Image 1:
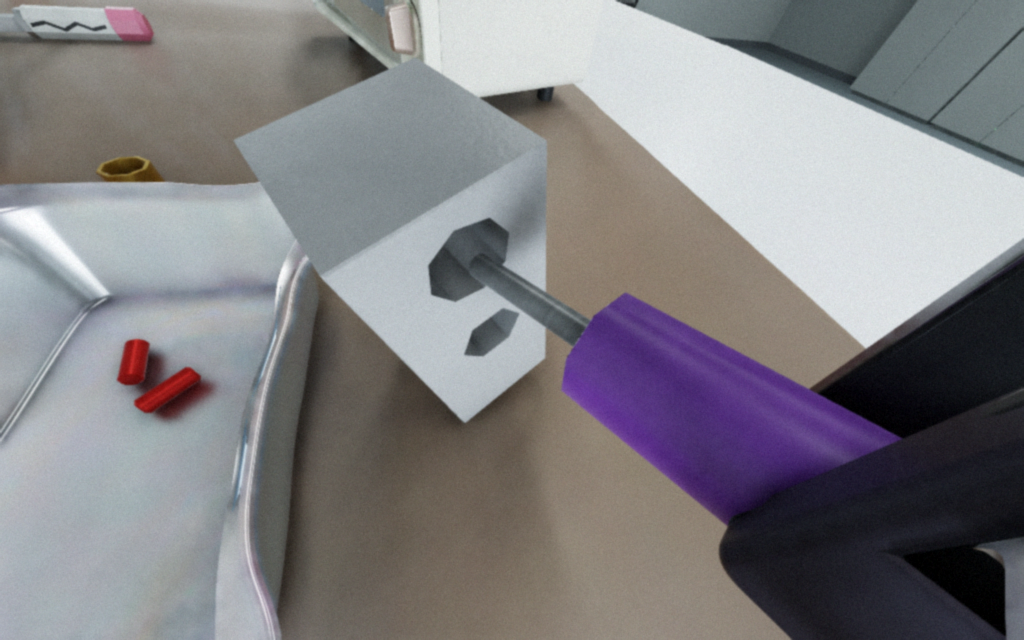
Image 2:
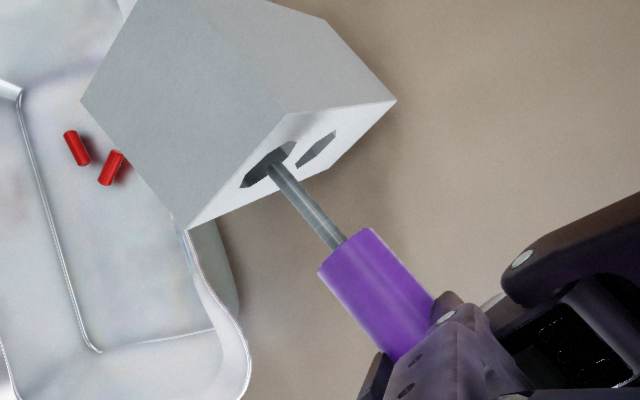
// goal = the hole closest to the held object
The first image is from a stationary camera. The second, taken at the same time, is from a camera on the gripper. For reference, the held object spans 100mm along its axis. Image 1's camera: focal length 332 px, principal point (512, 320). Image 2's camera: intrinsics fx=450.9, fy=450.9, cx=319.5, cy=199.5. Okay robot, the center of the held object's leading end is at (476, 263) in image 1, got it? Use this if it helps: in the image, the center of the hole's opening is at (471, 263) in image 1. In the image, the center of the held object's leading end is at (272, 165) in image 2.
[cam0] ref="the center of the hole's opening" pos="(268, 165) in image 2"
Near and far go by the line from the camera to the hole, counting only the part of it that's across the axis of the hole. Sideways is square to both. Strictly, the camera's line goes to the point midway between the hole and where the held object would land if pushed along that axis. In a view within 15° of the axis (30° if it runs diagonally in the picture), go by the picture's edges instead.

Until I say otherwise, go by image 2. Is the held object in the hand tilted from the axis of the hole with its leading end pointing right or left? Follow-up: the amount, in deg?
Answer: 0 degrees
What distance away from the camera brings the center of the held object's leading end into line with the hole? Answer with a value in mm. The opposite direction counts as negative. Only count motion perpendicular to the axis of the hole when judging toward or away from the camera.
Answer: 0.4
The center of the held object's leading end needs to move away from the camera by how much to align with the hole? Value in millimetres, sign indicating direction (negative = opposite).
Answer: 0.4
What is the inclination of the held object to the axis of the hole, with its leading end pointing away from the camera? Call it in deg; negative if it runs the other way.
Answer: 12
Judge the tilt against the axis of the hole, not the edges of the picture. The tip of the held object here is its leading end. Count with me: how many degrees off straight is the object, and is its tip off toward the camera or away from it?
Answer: 12 degrees, away from the camera.
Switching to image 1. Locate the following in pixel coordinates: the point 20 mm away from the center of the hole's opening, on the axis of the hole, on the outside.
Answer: (524, 317)
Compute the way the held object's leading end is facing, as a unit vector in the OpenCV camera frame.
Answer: [-0.67, -0.50, 0.55]
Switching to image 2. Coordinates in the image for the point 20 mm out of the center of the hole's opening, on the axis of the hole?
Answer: (308, 211)
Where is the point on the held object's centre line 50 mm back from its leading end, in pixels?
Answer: (375, 286)
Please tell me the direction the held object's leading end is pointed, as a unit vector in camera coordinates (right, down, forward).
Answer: [-0.63, -0.72, 0.29]
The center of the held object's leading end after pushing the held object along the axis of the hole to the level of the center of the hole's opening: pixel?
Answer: (270, 163)
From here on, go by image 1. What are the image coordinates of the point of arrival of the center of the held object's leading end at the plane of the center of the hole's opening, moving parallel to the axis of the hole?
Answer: (474, 261)
